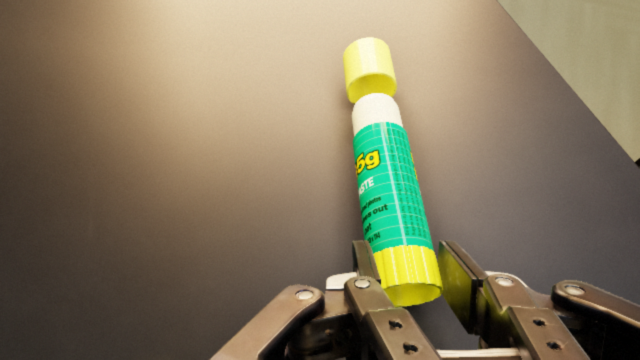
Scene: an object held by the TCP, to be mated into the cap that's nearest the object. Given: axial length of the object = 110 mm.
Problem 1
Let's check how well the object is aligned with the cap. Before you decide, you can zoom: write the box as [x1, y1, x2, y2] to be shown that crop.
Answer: [220, 40, 490, 310]
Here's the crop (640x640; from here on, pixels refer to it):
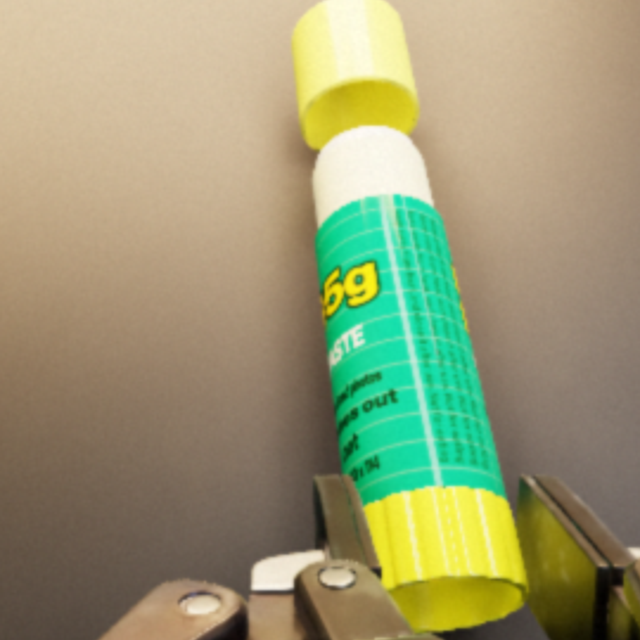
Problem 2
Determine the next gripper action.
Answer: Tilt the object's back end 5.4 degrees further from the camera, pivoting on its leading end. Shift the object 0.5 mm further from the camera. Then guide it straight in.
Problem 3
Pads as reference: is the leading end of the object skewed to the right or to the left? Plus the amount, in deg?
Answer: 1.7 degrees left
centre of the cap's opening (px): (359, 120)
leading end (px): (365, 162)
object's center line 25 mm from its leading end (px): (379, 240)
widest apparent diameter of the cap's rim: 112 px
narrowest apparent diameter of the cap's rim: 74 px
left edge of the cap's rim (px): (305, 131)
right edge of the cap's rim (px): (414, 110)
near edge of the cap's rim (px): (353, 82)
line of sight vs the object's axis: 45.7 degrees
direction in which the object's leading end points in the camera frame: [-0.04, -0.82, 0.57]
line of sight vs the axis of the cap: 48.6 degrees
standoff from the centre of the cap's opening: 13.9 mm
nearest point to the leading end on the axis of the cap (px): (366, 163)
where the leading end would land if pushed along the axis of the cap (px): (358, 119)
